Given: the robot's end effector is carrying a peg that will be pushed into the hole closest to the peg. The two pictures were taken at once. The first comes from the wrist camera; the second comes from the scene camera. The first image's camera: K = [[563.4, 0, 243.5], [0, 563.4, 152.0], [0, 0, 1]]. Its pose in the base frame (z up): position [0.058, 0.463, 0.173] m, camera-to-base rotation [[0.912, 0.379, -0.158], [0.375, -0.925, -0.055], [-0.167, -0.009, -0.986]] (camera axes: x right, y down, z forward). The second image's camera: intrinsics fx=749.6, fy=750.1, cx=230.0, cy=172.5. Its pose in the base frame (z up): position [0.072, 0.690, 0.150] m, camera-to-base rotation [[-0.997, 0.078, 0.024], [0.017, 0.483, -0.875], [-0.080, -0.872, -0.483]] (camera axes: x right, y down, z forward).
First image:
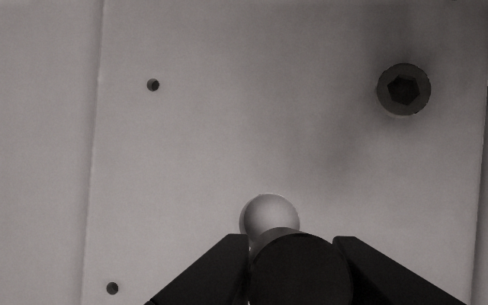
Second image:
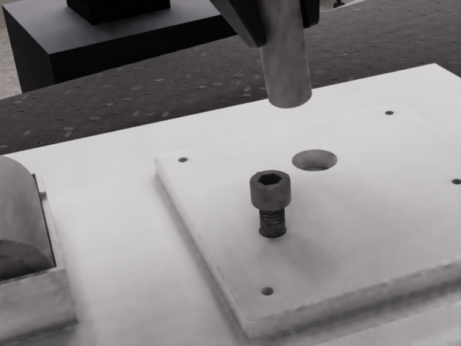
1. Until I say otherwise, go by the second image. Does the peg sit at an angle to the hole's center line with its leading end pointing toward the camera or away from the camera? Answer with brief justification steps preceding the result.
If it were straight, the peg would be seen about 67° from end-on
It's seen about 57° from end-on
Its tail end leans 67 - 57 = 10° toward the camera, so its leading end points away from the camera
Answer: away

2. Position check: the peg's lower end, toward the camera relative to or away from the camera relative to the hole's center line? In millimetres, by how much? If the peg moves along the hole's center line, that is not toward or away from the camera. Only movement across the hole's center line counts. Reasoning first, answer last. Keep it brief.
Leading end at [290, 96], hole at [314, 159]
Gap along the axis ≈ 25.3 mm
Pushed straight in, it lands at [293, 157]
Its miss has a component of 2.9 px away from the camera
Scale that way ≈ 1.24 px/mm
Offset = 2.9 / 1.24 = 2.3 mm
Answer: away, 2.3 mm
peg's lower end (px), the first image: [282, 261]
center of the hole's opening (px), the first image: [269, 223]
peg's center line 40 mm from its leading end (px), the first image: [295, 280]
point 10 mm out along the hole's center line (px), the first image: [264, 228]
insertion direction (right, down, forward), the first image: [0.17, 0.01, 0.99]
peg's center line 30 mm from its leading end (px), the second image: [278, 23]
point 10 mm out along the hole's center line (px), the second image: [313, 136]
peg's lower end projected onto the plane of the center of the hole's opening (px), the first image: [291, 244]
